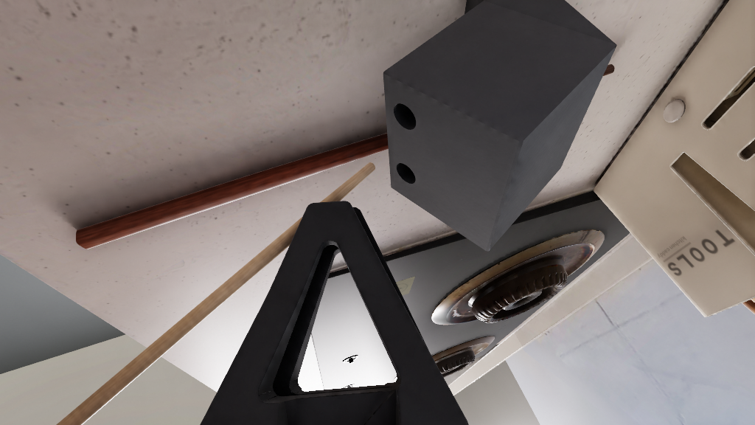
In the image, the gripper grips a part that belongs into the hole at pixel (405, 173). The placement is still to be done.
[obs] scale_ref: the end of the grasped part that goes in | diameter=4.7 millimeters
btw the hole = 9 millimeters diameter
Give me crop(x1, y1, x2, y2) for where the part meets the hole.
crop(310, 100, 430, 220)
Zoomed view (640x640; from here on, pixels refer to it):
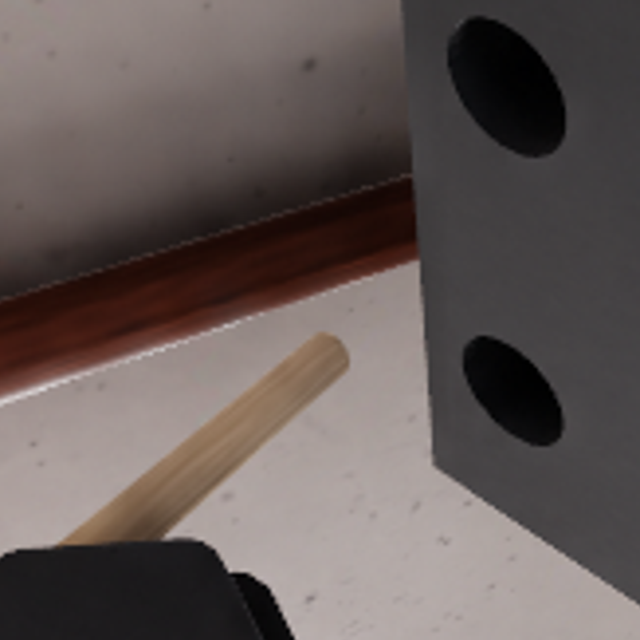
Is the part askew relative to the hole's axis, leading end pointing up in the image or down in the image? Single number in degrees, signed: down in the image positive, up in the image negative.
0
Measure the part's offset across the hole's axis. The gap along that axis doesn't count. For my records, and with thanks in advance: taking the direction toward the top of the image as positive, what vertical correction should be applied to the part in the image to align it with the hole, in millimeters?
-10.0 mm
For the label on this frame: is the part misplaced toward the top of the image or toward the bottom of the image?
Top
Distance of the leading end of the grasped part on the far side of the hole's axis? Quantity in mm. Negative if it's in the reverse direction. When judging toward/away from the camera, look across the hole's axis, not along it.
6.2
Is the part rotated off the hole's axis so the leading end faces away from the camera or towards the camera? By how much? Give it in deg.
Towards, 8 degrees
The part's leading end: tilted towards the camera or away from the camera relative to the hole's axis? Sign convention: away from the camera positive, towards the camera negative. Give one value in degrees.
-8
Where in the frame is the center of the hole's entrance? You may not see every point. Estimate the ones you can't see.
(512, 392)
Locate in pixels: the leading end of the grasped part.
(338, 346)
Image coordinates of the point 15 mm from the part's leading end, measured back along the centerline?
(176, 485)
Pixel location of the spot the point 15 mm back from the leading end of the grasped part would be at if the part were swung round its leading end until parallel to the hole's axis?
(182, 477)
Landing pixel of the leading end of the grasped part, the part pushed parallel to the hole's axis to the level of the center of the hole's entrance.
(383, 308)
